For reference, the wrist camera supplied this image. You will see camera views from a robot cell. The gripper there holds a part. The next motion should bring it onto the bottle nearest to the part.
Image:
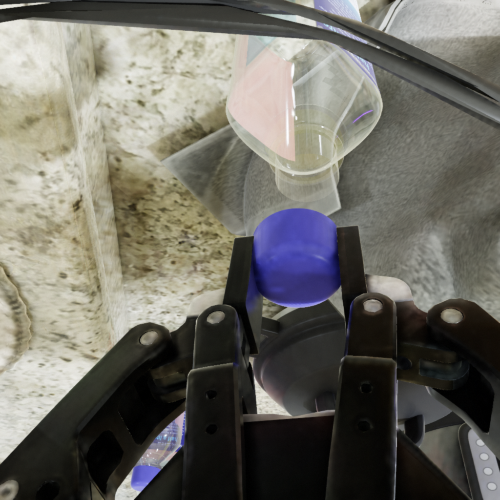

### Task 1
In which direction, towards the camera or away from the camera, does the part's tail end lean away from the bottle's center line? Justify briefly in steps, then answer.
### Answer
Leading end at (296, 241)
20 mm back along its center line: (298, 283)
If it were straight, that would be at (297, 286)
The difference has a component of 3.5 px towards the camera
At about 1.82 px/mm, that's 3.5 / 1.82 = 1.9 mm
Its tail end leans asin(1.9 / 20) = 5° that way, so its leading end points away from the camera
Final answer: Towards
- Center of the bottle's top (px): (307, 179)
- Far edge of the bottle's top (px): (307, 202)
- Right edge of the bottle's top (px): (339, 177)
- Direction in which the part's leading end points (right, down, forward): [0.03, -0.69, 0.72]
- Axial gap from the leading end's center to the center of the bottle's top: 33.7 mm
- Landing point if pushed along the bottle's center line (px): (294, 179)
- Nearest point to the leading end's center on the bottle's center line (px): (310, 241)
